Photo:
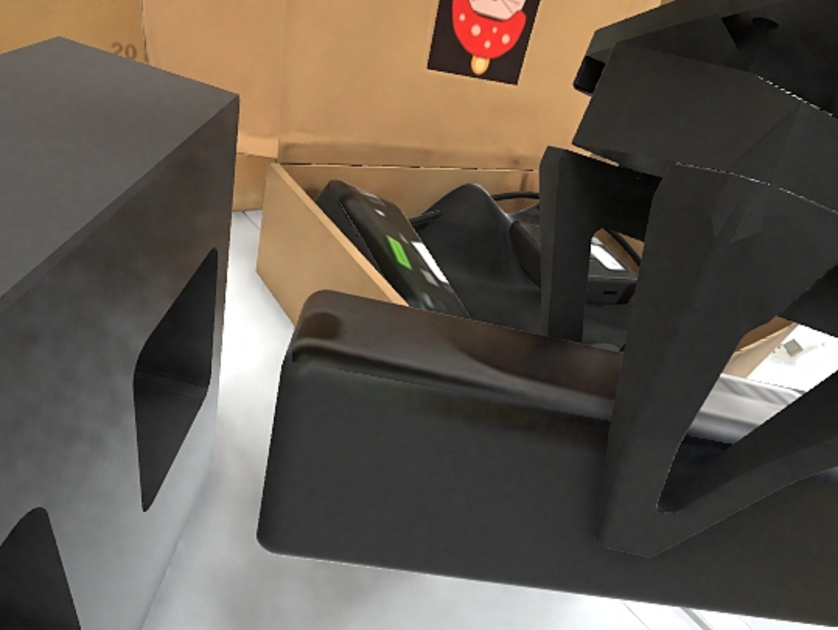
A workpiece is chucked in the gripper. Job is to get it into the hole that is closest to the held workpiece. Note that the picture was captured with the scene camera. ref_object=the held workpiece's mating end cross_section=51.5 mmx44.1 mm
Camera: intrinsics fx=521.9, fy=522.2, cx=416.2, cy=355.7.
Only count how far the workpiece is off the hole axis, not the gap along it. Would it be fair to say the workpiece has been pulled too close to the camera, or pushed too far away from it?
pulled

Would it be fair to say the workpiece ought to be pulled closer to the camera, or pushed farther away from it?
pushed

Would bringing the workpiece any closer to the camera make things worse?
Yes

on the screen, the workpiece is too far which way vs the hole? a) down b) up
a

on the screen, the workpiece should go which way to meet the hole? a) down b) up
b

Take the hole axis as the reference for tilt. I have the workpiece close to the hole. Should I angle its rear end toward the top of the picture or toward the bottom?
Bottom
